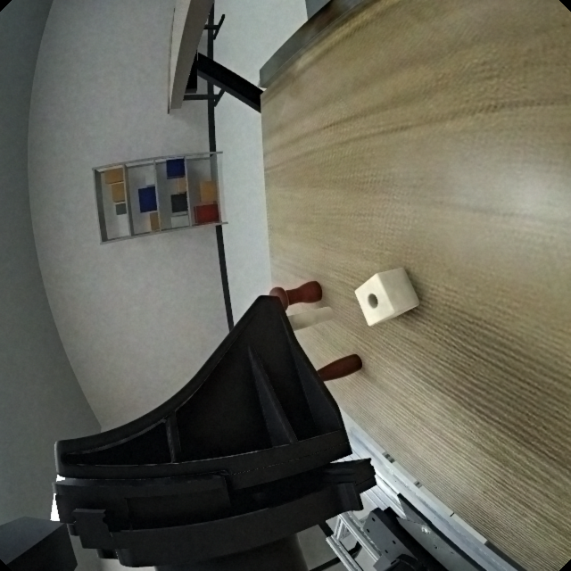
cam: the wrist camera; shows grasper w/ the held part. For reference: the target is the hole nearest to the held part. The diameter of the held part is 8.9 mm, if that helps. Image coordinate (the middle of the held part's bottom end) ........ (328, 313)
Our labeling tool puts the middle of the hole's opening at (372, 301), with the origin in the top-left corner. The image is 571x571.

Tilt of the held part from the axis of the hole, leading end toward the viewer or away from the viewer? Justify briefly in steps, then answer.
If it were straight, the held part would be seen about 60° from end-on
It's seen about 45° from end-on
Its back end leans 60 - 45 = 15° toward the viewer, so its leading end points away from the viewer
So: away

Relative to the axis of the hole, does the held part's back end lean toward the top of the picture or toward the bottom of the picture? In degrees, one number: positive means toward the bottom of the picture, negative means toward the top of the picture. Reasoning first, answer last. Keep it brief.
Leading end at (328, 313)
20 mm back along its center line: (304, 320)
If it were straight, that would be at (299, 321)
The difference has a component of 0.1 px toward the top of the picture
At about 1.74 px/mm, that's 0.1 / 1.74 = 0.1 mm
Its back end leans asin(0.1 / 20) = 0° that way
So: 0
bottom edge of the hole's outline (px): (374, 308)
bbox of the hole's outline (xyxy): [367, 293, 377, 308]
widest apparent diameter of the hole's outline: 15 px
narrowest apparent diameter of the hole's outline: 9 px
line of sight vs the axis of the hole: 50°
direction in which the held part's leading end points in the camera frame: [0.79, -0.12, 0.60]
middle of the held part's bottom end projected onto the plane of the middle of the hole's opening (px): (372, 301)
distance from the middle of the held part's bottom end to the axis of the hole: 0.2 mm
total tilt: 14°
